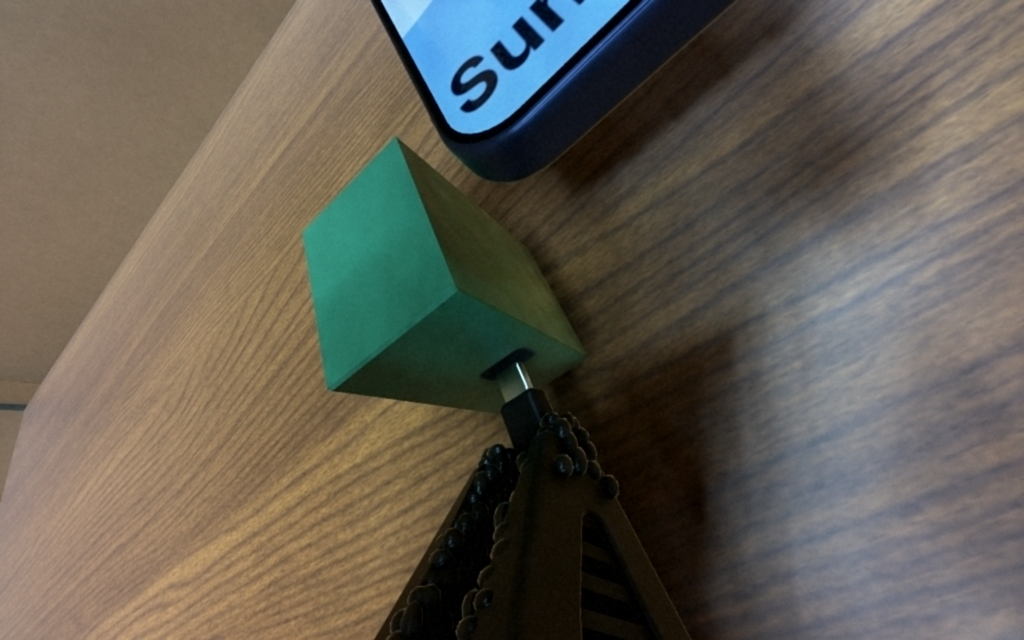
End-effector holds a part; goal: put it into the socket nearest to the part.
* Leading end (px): [508, 367]
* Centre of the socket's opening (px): [507, 364]
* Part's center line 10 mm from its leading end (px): [523, 406]
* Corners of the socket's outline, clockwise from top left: [478, 376], [520, 347], [536, 353], [496, 380]
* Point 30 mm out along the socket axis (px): [561, 490]
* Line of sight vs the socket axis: 66 degrees
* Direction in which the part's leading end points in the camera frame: [-0.37, -0.83, 0.42]
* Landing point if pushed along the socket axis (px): [507, 365]

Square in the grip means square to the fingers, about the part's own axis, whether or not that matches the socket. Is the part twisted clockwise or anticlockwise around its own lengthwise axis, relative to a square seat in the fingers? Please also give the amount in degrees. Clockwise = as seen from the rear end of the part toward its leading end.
1 degree clockwise

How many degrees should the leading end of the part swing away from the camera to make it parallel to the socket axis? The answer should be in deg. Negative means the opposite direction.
5

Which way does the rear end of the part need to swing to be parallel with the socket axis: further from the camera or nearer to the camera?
Nearer

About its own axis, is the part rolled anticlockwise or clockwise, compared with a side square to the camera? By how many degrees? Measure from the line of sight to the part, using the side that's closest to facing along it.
36 degrees anticlockwise

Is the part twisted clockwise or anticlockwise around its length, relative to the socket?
Anticlockwise

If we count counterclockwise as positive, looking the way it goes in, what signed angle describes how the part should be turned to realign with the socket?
-11°
